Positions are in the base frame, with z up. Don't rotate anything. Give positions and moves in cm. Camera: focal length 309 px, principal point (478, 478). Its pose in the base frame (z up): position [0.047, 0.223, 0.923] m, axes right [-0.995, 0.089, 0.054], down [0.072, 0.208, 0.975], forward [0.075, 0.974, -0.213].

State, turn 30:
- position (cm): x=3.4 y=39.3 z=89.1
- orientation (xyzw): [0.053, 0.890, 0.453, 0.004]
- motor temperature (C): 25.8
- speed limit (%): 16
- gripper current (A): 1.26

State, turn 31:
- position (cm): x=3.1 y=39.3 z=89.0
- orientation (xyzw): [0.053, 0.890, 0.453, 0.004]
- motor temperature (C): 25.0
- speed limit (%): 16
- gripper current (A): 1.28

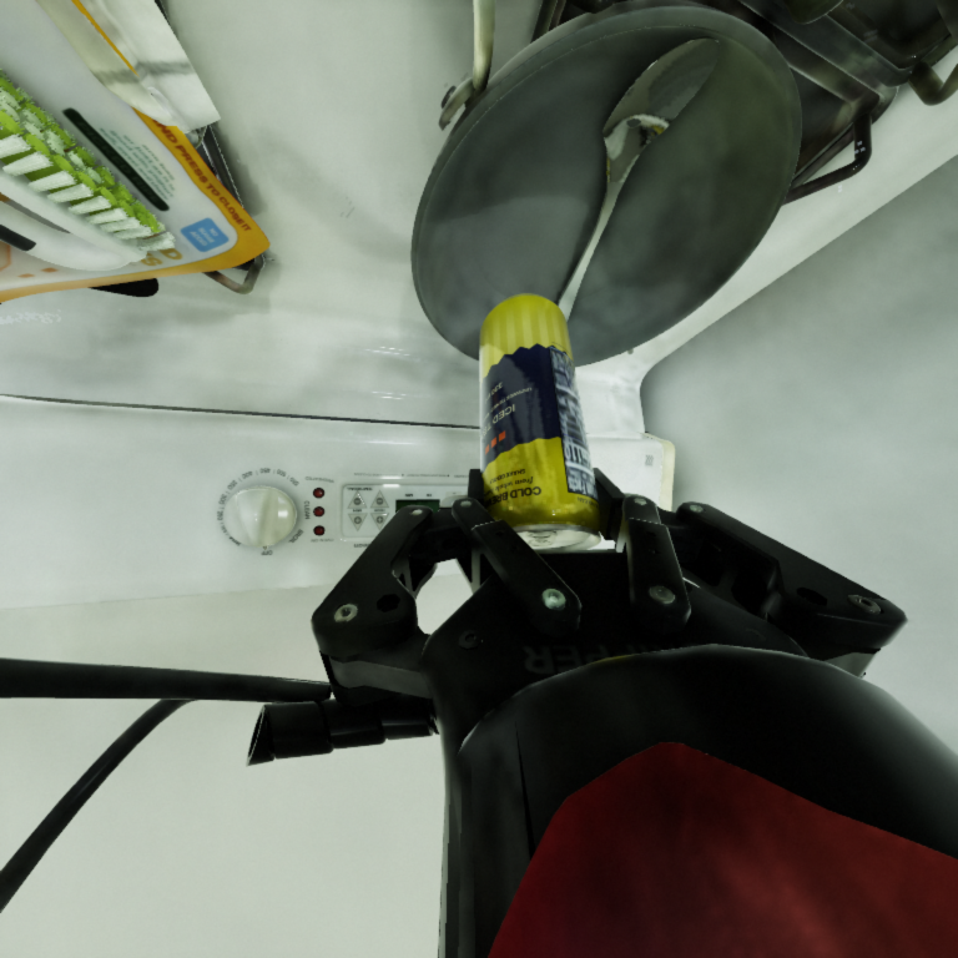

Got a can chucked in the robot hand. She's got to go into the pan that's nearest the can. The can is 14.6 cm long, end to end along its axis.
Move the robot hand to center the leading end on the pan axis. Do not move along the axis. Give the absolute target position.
x=-0.4 y=38.4 z=89.0
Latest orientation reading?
[0.053, 0.890, 0.453, 0.004]
